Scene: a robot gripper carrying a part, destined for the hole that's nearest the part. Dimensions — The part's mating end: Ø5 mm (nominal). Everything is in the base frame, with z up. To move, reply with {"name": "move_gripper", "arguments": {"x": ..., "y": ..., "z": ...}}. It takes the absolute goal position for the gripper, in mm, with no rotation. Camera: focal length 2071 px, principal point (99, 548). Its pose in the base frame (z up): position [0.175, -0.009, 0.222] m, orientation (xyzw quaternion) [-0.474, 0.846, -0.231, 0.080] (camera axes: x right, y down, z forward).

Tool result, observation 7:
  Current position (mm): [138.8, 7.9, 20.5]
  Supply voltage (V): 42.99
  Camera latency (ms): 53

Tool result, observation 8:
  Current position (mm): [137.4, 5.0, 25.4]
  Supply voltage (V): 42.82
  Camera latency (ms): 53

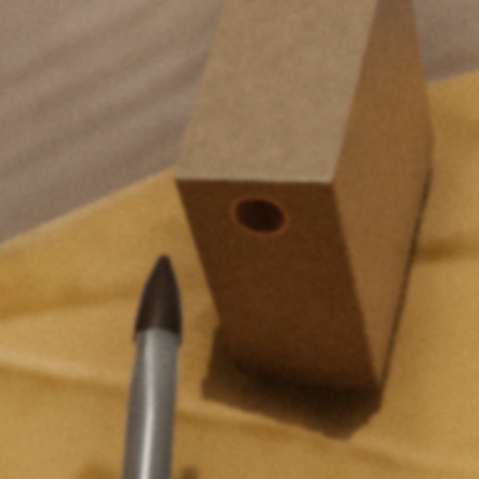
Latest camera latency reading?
53 ms
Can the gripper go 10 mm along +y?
{"name": "move_gripper", "arguments": {"x": 137.4, "y": 15.0, "z": 25.4}}
